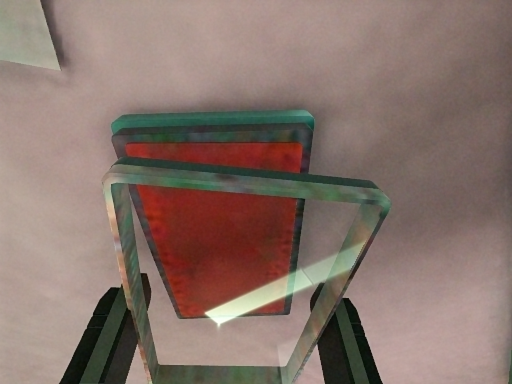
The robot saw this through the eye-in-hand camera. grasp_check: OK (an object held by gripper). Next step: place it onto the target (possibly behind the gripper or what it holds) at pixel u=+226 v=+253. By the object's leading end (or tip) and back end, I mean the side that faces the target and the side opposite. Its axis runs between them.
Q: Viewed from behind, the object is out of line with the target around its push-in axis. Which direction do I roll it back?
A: Counterclockwise
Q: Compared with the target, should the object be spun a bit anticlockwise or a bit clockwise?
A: anticlockwise
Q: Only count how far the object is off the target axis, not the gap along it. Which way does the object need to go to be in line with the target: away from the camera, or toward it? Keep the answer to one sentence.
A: It needs to go toward the camera.
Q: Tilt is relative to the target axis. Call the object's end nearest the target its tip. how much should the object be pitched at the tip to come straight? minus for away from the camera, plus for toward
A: +2°
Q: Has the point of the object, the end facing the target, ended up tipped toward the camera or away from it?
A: Away from it
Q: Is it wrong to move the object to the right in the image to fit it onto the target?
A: Yes
